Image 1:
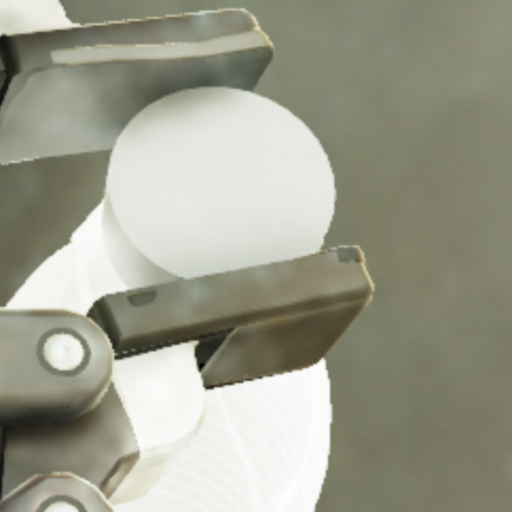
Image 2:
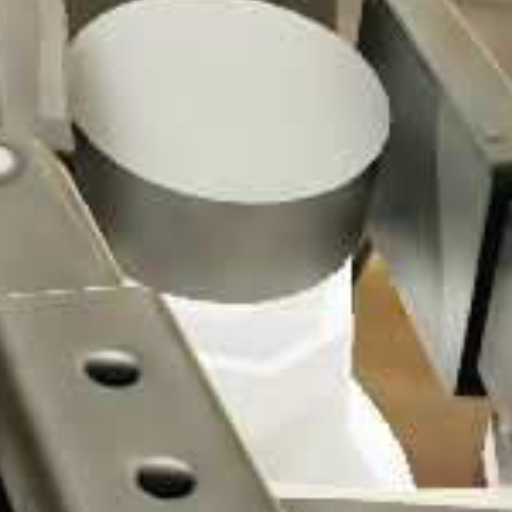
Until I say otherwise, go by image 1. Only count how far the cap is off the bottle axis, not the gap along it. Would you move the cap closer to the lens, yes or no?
Yes
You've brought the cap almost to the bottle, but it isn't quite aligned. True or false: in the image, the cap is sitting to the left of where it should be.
False
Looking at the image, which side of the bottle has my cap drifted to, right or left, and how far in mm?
Right, 6.4 mm
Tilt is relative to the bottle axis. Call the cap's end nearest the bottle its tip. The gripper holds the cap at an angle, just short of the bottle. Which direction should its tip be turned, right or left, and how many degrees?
Right, 4 degrees
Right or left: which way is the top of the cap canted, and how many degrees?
Right, 4 degrees
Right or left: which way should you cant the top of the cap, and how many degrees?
Left, 4 degrees
